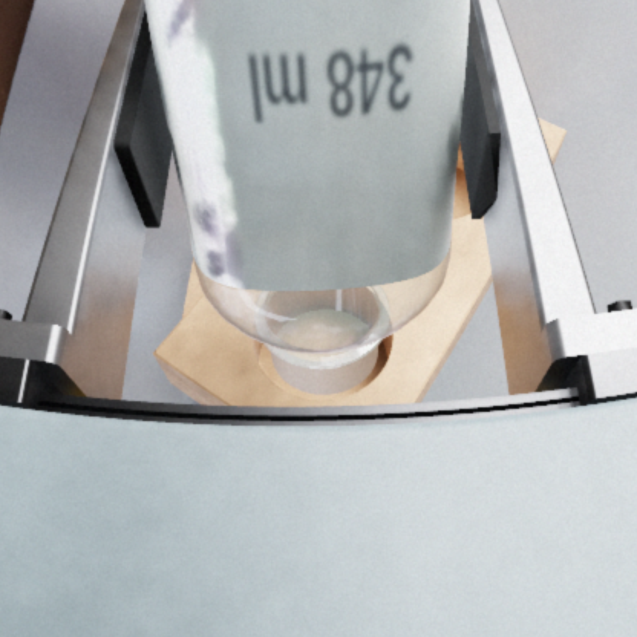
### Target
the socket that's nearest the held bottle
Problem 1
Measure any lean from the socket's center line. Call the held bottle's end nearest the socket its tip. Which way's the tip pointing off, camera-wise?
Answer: Toward the camera.

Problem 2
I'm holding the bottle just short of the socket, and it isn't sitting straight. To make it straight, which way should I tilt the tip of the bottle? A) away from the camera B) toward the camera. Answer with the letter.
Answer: A

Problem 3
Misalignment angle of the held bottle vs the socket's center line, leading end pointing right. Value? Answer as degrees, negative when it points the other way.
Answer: 1

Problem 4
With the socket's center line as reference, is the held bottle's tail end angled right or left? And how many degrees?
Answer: 1° left

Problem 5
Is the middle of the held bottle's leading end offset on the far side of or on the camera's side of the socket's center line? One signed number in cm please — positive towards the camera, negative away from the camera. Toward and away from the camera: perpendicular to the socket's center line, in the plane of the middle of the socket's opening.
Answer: 0.76

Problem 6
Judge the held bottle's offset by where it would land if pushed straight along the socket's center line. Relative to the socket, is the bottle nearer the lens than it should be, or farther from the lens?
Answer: Nearer

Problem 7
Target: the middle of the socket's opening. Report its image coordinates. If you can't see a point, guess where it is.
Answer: (322, 334)

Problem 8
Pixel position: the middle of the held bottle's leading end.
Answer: (324, 350)

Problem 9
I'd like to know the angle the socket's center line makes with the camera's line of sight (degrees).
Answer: 21

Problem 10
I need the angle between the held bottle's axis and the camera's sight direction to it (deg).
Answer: 34

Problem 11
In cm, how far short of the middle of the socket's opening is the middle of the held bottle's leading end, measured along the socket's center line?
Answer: 0.57 cm

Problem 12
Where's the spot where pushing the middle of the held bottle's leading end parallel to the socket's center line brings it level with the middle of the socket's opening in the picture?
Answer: (324, 356)

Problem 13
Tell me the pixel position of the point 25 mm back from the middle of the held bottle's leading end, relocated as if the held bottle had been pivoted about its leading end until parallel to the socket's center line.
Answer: (323, 321)

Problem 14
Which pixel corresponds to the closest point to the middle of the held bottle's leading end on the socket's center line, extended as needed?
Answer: (322, 328)

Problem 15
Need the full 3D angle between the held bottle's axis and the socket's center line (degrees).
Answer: 14

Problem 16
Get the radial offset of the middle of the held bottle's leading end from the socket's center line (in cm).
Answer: 0.76
